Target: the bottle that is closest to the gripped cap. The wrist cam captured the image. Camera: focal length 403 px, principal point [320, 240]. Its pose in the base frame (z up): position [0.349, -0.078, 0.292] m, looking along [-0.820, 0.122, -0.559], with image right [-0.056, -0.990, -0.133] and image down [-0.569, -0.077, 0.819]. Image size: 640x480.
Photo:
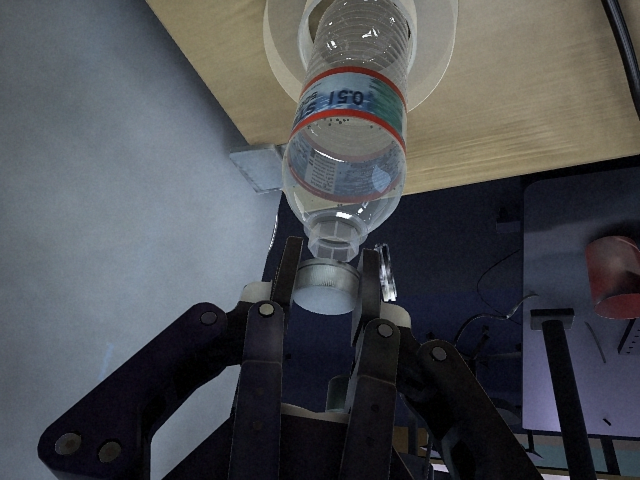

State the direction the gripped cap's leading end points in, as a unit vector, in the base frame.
[0.00, 0.00, -1.00]

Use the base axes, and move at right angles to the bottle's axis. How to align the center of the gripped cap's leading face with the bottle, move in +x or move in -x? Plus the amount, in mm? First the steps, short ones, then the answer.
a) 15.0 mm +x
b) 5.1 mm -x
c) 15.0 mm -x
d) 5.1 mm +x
Move right ≈ 0.6 mm, along [-0.11, -0.99, 0.00]
Move away from the camera ≈ 5.1 mm, along [-0.99, 0.11, 0.00]
x: 0.6 × -0.11 + 5.1 × -0.99 = -5.1 mm
Final answer: b

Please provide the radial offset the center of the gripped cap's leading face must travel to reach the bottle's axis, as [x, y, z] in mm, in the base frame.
[-5.1, 0.0, 0.0]

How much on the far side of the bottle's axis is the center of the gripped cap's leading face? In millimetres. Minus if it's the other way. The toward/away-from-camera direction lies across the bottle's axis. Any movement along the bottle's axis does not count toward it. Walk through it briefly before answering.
Leading end at [328, 275], bottle at [332, 250]
Gap along the axis ≈ 16.4 mm
Pushed straight on, it lands at [332, 244]
Its miss has a component of 6.2 px towards the camera
Scale that way ≈ 1.2 px/mm
Offset = 6.2 / 1.2 = 5.2 mm
Final answer: -5.2

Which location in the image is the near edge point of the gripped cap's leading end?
[330, 258]

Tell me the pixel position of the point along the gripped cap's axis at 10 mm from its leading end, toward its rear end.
[325, 296]

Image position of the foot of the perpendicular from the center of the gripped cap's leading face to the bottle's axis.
[328, 281]
